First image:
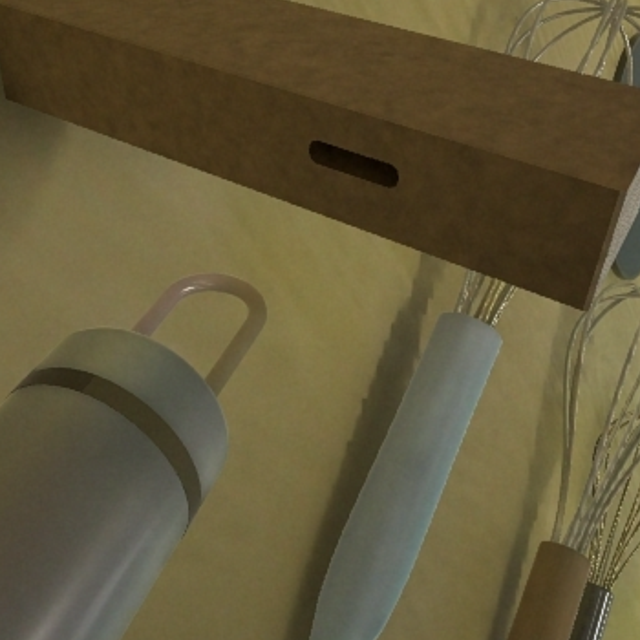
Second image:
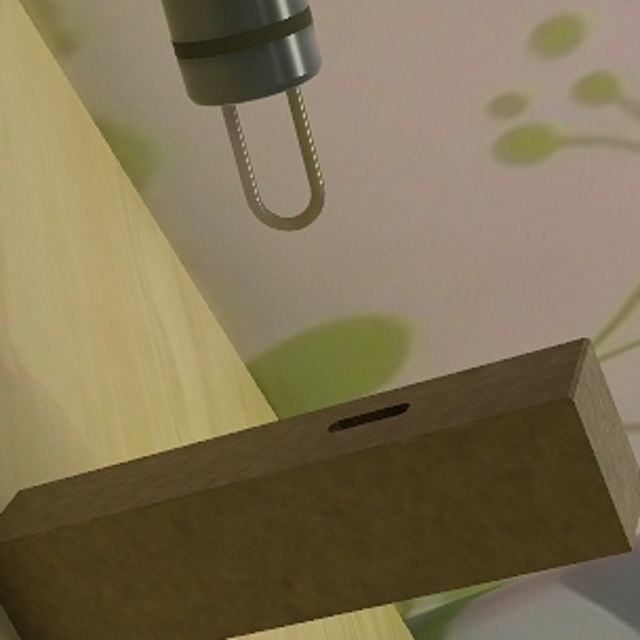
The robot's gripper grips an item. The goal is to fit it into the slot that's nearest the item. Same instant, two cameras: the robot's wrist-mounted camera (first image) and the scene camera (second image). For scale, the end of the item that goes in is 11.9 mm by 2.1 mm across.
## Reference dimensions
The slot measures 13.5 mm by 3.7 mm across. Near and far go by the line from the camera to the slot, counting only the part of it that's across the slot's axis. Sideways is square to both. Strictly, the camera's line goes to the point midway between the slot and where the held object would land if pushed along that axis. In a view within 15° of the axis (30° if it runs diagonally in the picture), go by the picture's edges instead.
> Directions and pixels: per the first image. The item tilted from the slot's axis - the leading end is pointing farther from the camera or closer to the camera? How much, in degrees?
farther, 7°
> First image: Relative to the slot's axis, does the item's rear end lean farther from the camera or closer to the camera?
closer
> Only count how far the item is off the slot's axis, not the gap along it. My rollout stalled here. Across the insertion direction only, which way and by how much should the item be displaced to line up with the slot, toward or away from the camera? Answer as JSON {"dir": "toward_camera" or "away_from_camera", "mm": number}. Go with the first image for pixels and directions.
{"dir": "away_from_camera", "mm": 1.7}
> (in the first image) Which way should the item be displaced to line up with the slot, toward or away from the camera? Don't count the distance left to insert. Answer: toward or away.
away
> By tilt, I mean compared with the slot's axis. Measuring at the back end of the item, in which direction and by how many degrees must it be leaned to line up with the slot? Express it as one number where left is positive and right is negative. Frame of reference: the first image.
+5°
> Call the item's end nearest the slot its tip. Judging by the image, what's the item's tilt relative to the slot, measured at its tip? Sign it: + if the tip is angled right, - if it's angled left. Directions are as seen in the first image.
-5°
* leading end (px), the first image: (234, 279)
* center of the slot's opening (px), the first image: (352, 163)
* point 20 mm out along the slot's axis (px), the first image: (275, 241)
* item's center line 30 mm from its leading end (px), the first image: (87, 474)
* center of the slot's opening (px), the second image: (368, 417)
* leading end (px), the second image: (294, 231)
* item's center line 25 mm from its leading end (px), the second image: (249, 56)
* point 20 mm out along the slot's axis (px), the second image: (315, 298)
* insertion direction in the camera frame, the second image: [0.38, 0.84, 0.39]
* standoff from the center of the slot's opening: 29.9 mm
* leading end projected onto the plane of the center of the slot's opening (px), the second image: (374, 411)
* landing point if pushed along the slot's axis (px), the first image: (358, 155)
